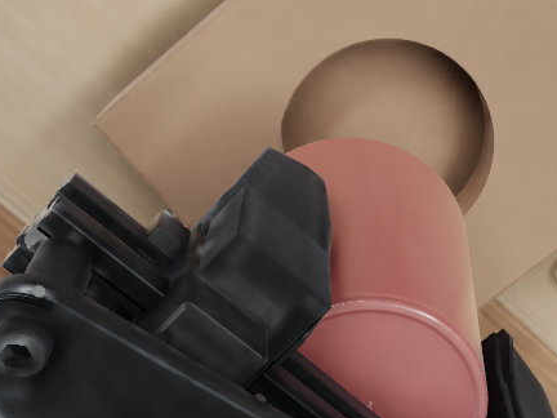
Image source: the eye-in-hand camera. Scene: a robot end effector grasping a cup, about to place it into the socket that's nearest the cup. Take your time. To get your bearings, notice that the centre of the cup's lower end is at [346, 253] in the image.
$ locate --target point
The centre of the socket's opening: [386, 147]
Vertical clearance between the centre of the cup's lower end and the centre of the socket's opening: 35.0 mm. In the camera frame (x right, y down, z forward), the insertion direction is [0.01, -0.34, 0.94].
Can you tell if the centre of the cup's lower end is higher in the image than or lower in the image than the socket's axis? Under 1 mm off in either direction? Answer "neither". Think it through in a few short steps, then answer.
Leading end at [346, 253], socket at [386, 147]
Gap along the axis ≈ 35.0 mm
Pushed straight in, it lands at [343, 198]
Its miss has a component of 51.2 px toward the bottom of the picture
Scale that way ≈ 4.84 px/mm
Offset = 51.2 / 4.84 = 10.6 mm
Final answer: Lower

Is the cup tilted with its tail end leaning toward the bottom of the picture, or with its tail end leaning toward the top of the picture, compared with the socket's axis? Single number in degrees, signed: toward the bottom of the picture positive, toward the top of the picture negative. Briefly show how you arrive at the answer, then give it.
Leading end at [346, 253]
50 mm back along its center line: [365, 399]
If it were straight, that would be at [352, 373]
The difference has a component of 26.6 px toward the bottom of the picture
At about 6.8 px/mm, that's 26.6 / 6.8 = 3.9 mm
Its tail end leans asin(3.9 / 50) = 4° that way, so its leading end points toward the top of the picture
Final answer: 4

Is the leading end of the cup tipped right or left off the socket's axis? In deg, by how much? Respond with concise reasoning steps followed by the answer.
Leading end at [346, 253]
50 mm back along its center line: [365, 399]
If it were straight, that would be at [352, 373]
The difference has a component of 12.9 px right
At about 7.47 px/mm, that's 12.9 / 7.47 = 1.7 mm
Its tail end leans asin(1.7 / 50) = 2° that way, so its leading end points left
Final answer: 2° left

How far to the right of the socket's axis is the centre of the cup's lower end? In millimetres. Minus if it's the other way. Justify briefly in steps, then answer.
Leading end at [346, 253], socket at [386, 147]
Gap along the axis ≈ 35.0 mm
Pushed straight in, it lands at [343, 198]
Its miss has a component of 42.3 px left
Scale that way ≈ 4.98 px/mm
Offset = 42.3 / 4.98 = 8.5 mm
Final answer: -8.5
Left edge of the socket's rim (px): [278, 146]
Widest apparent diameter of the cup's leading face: 243 px
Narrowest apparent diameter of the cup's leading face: 222 px
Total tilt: 5°
